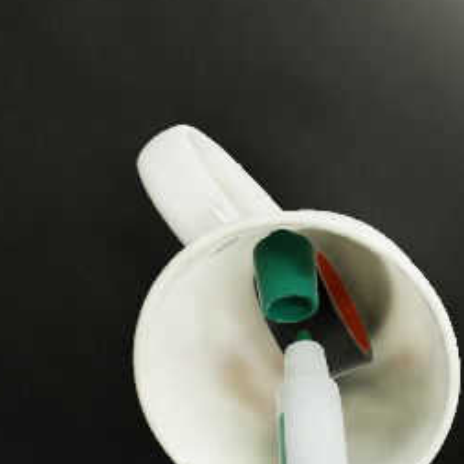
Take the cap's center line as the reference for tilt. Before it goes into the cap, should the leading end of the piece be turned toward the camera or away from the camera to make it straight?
toward
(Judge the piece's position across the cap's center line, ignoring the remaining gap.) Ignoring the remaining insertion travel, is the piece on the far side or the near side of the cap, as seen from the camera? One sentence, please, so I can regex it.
It is on the far side.
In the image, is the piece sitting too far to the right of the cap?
Yes
